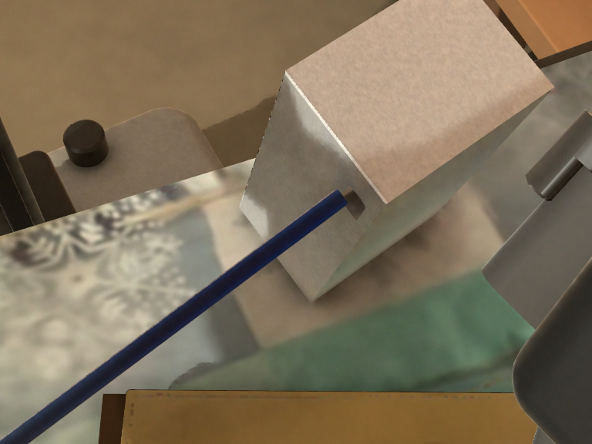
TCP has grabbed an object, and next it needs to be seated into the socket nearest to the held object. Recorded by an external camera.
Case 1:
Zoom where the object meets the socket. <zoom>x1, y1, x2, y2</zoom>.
<zoom>250, 130, 420, 300</zoom>
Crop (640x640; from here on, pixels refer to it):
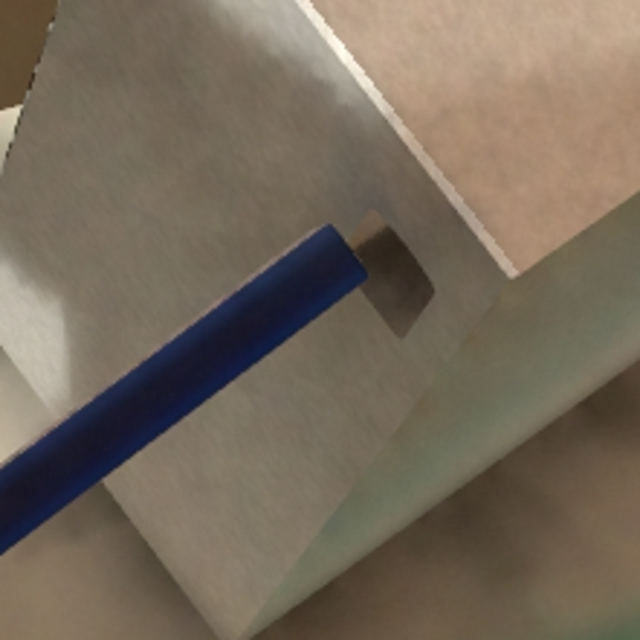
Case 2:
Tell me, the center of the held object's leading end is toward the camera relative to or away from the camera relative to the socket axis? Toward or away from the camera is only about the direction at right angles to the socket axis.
Toward
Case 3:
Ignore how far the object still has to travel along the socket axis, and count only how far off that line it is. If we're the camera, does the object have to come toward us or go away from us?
away from us
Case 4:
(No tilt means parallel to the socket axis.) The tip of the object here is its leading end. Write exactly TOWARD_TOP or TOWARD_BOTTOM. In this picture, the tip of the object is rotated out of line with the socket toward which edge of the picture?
TOWARD_TOP
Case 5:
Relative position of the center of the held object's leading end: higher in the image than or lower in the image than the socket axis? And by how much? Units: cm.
Higher, 0.29 cm
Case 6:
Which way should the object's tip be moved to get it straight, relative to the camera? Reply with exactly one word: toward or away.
away
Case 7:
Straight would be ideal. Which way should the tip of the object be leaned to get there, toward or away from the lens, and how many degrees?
Away from the lens, 13°
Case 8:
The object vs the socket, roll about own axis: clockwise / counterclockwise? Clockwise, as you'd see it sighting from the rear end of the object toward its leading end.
Clockwise
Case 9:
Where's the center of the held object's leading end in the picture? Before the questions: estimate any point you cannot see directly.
[342, 252]
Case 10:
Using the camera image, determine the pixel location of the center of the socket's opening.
[387, 273]
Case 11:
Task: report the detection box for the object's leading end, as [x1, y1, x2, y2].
[313, 220, 373, 282]
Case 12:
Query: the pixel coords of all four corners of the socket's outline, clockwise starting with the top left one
[373, 202], [439, 288], [400, 342], [337, 259]
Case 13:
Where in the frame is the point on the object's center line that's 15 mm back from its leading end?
[160, 389]
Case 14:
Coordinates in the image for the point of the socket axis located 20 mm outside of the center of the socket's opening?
[150, 436]
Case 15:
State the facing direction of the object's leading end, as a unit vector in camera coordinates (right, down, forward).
[0.80, -0.60, 0.09]
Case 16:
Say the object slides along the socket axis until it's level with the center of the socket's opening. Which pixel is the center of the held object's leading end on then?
[378, 227]
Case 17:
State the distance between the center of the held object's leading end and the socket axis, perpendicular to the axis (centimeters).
0.45 cm
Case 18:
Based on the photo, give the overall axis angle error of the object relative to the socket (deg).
13°
